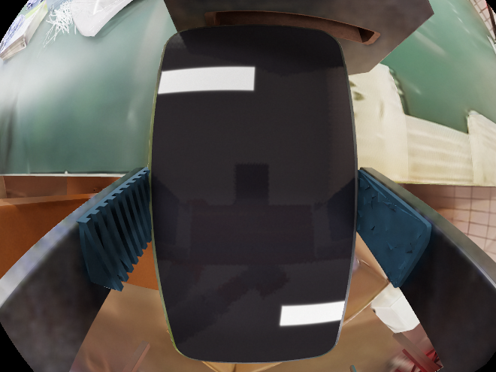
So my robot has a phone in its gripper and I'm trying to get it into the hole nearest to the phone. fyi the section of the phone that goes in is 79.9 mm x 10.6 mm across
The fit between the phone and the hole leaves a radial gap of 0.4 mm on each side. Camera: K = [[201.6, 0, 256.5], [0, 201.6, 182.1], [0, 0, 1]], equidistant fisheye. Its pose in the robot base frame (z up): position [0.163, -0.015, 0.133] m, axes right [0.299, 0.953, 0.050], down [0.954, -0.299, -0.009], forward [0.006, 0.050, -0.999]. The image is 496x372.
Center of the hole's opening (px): (298, 22)
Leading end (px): (253, 29)
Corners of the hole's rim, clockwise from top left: (212, 12), (375, 32), (365, 43), (215, 28)
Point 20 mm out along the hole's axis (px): (303, 52)
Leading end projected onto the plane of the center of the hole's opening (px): (253, 20)
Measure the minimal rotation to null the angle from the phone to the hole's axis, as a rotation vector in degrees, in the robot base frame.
[0, -1, 0]
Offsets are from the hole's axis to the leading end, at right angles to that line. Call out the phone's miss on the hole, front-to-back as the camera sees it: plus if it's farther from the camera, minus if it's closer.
-3.4 mm
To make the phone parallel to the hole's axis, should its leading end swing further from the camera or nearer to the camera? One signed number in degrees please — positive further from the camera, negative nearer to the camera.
+1
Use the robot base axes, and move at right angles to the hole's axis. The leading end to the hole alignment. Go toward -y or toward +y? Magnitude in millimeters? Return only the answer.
+y, 20.9 mm
